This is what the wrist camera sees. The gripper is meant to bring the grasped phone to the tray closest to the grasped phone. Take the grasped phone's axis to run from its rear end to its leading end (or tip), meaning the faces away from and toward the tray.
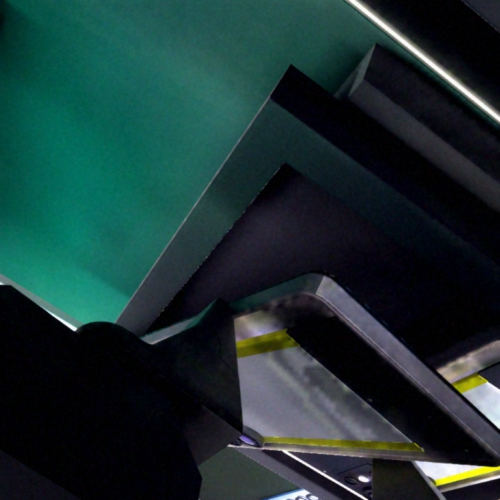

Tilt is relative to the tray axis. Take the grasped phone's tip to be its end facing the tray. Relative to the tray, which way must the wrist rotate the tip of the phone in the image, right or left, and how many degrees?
Left, 7 degrees
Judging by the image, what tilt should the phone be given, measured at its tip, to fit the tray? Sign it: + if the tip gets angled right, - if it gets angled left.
-7°
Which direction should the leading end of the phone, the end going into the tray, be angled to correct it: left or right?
left
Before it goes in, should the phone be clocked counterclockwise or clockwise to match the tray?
counterclockwise
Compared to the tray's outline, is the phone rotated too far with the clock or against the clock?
with
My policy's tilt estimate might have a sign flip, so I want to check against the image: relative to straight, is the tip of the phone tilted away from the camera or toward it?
The tip is tilted toward the camera.
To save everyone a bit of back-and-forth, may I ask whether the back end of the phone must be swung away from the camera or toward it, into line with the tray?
Toward
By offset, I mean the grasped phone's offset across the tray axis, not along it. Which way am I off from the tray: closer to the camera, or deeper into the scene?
Closer to the camera.
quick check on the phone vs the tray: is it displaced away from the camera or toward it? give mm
toward the camera, 14.6 mm
